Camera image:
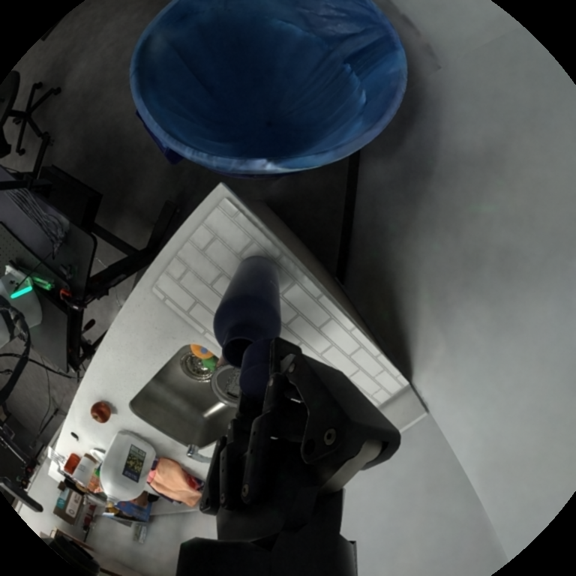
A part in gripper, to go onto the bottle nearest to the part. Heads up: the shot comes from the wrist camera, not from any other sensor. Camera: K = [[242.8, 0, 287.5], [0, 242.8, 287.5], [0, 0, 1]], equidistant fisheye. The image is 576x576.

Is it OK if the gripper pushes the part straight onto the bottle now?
Not yet. Swing the part's tail end 3 deg to the near side, pivoting on its leading end. Move the part 23.9 mm left and 16.7 mm to the far side. Then guide it straight on.
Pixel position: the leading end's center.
[271, 359]
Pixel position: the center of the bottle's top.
[242, 353]
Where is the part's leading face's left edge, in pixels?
[243, 356]
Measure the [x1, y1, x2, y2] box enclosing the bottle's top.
[222, 336, 262, 369]
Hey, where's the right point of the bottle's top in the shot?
[262, 355]
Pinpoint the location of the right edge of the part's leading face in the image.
[298, 362]
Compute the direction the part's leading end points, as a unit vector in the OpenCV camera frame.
[-0.03, -0.42, 0.91]
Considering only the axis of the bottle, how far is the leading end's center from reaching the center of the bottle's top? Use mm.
25.6 mm
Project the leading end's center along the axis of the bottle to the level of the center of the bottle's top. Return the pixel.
[271, 341]
